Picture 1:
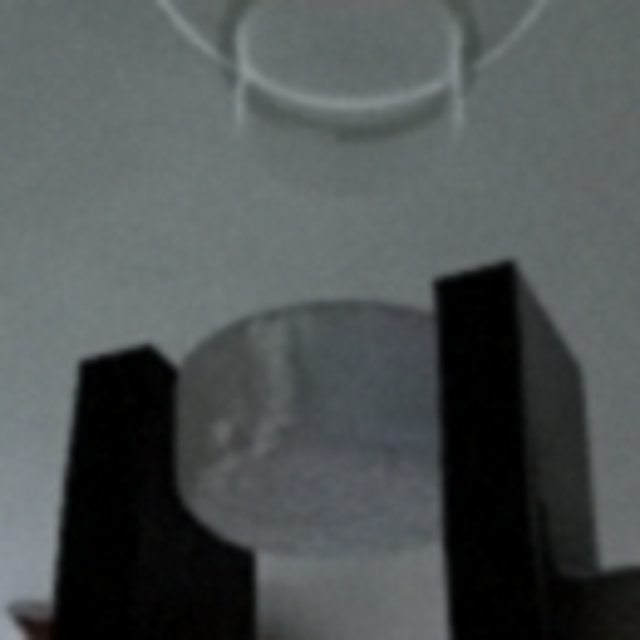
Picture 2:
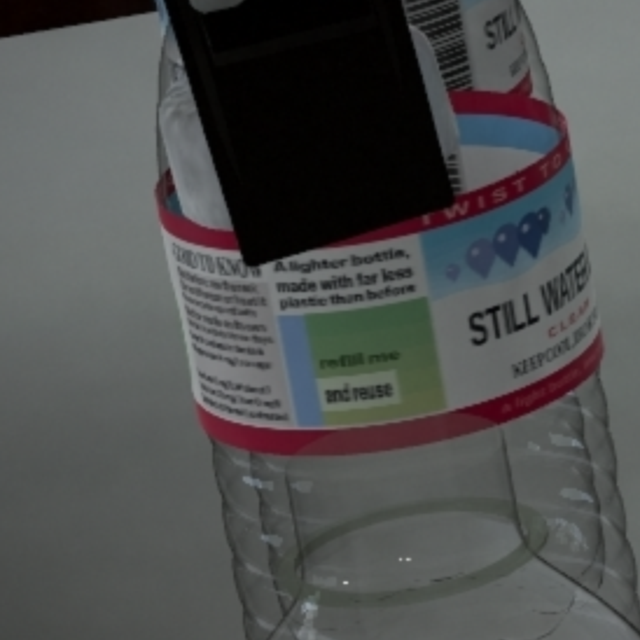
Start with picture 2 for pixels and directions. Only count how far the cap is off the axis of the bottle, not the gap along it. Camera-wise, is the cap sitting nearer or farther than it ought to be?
farther
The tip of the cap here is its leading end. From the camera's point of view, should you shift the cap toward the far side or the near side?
The near side
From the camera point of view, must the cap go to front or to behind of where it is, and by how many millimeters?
To front, 1.1 mm
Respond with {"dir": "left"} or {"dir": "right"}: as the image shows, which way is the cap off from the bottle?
{"dir": "left"}
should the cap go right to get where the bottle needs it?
yes
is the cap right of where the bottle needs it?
no
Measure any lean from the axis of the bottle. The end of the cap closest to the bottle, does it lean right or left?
It leans right.
